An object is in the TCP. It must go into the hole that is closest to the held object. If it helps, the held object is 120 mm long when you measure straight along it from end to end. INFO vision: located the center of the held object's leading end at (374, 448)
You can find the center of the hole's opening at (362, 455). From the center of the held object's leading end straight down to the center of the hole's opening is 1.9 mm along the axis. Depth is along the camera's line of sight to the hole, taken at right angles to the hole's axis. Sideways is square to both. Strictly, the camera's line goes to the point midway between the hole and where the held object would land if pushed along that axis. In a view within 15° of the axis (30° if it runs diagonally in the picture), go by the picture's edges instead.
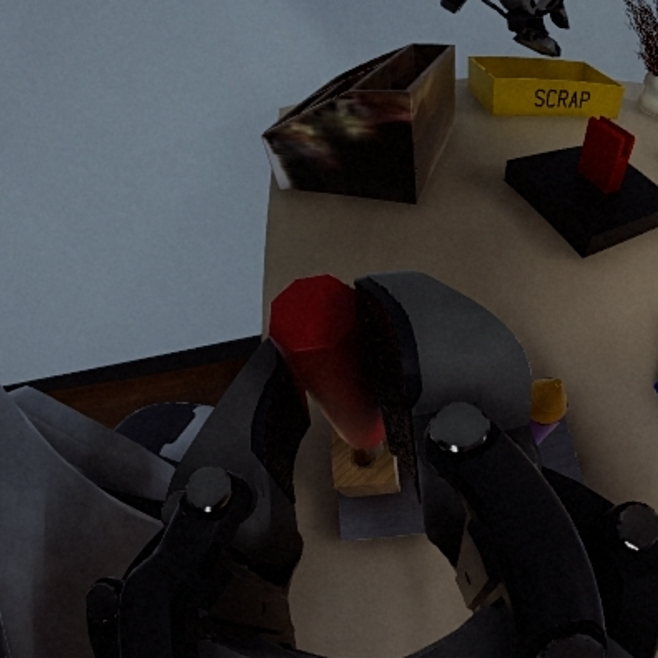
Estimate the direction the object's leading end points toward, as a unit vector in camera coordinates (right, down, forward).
[0.08, 0.58, 0.81]

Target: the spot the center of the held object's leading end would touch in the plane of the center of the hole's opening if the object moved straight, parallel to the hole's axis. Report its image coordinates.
(375, 449)

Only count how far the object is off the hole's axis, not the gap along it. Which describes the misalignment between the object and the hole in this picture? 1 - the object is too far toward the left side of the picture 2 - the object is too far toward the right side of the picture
2

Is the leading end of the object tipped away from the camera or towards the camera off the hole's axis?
away

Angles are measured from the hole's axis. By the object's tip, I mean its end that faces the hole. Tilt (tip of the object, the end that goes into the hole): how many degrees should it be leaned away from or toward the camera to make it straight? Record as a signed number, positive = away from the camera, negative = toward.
-3°
